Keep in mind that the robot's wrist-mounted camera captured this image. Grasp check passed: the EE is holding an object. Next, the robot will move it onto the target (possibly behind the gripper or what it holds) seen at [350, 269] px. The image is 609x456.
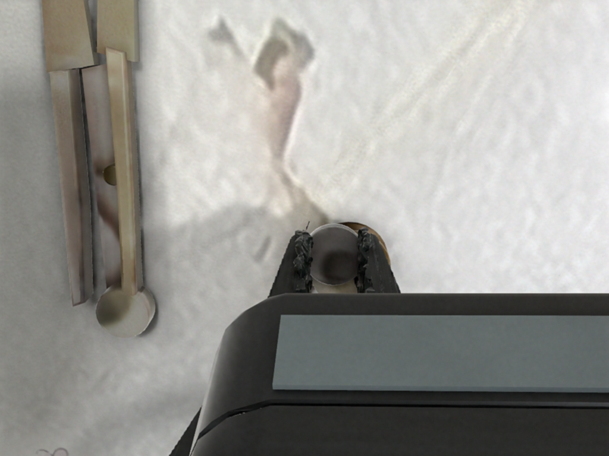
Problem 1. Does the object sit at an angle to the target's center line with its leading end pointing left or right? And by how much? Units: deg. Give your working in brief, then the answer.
Leading end at [333, 252]
10 mm back along its center line: [334, 262]
If it were straight, that would be at [334, 266]
The difference has a component of 0.2 px left
At about 3.78 px/mm, that's 0.2 / 3.78 = 0.1 mm
Its rear end leans asin(0.1 / 10) = 1° that way, so its leading end points right
Final answer: 1° right

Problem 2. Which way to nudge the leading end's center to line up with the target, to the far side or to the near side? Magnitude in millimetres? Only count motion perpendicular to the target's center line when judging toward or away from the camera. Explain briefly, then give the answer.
Leading end at [333, 252], target at [350, 269]
Gap along the axis ≈ 1.3 mm
Pushed straight on, it lands at [333, 250]
Its miss has a component of 20.4 px to the near side
Scale that way ≈ 3.24 px/mm
Offset = 20.4 / 3.24 = 6.3 mm
Final answer: 6.3 mm to the far side

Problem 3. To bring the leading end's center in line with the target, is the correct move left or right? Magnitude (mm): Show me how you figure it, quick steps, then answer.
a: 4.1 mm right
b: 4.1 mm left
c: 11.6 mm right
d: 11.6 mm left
Leading end at [333, 252], target at [350, 269]
Gap along the axis ≈ 1.3 mm
Pushed straight on, it lands at [333, 250]
Its miss has a component of 14.4 px left
Scale that way ≈ 3.5 px/mm
Offset = 14.4 / 3.5 = 4.1 mm
Final answer: a
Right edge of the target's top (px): [391, 265]
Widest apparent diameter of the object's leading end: 60 px
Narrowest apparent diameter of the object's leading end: 57 px
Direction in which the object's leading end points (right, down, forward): [0.04, -0.24, 0.97]
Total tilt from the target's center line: 5°
